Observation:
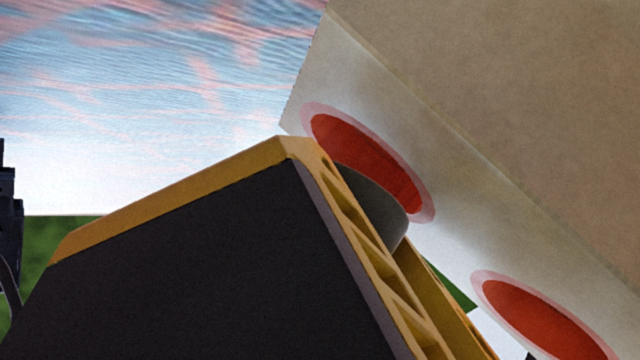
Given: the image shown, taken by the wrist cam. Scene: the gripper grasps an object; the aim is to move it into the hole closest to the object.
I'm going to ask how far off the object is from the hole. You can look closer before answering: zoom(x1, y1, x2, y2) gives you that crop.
zoom(230, 70, 490, 330)
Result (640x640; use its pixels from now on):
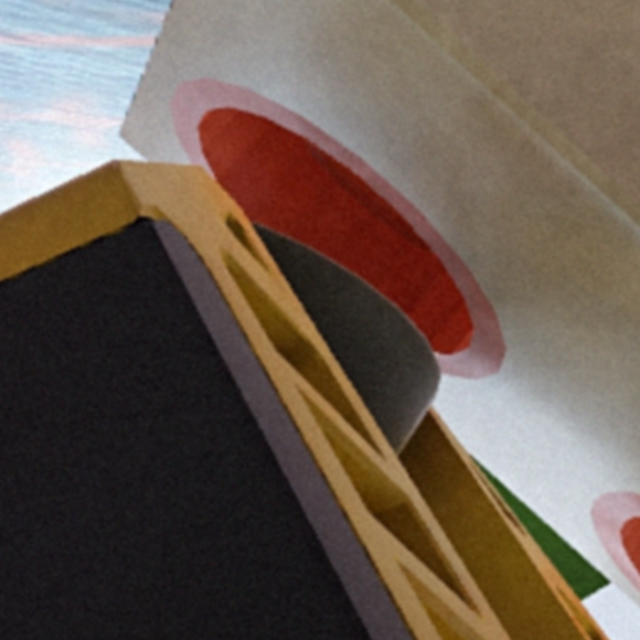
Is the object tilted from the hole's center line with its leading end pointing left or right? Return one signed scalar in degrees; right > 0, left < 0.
-12
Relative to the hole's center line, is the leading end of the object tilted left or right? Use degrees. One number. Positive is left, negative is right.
12
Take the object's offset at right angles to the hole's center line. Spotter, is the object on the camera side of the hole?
Yes
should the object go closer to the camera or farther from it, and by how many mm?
farther from the camera, 2.8 mm
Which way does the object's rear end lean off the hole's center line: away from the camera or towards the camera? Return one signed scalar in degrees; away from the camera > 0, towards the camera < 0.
-3
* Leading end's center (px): (289, 298)
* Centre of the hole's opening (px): (330, 235)
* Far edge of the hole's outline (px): (298, 273)
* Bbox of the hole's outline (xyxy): [197, 108, 473, 354]
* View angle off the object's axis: 72°
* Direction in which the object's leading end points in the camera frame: [0.47, -0.83, 0.31]
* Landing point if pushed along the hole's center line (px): (346, 233)
